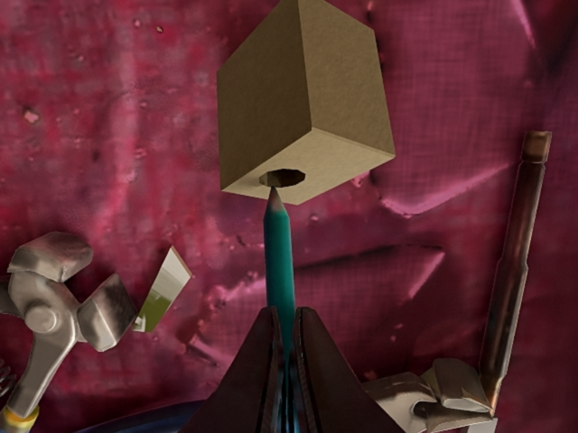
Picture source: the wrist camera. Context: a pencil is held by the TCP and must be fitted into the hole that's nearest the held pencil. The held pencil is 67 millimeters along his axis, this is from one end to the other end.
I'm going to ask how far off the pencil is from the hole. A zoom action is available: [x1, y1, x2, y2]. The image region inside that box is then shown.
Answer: [170, 120, 340, 290]
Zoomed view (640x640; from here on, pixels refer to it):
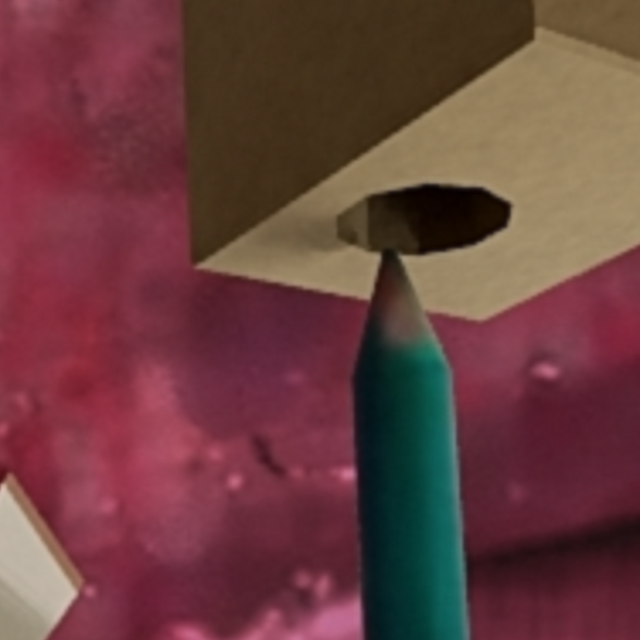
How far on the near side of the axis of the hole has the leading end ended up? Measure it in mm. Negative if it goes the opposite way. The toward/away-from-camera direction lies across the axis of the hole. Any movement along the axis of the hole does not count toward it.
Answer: -3
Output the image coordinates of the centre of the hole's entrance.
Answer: (423,221)
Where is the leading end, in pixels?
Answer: (390,250)
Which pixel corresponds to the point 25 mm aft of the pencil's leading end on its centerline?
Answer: (409,609)
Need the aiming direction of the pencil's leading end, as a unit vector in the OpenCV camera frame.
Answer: [-0.06, -0.95, 0.31]
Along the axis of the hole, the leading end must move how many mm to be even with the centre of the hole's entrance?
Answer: 1 mm
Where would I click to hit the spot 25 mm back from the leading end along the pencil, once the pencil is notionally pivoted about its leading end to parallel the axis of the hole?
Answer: (417,608)
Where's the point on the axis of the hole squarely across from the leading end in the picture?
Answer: (424,231)
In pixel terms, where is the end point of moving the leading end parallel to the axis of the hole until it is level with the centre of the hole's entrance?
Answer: (389,240)
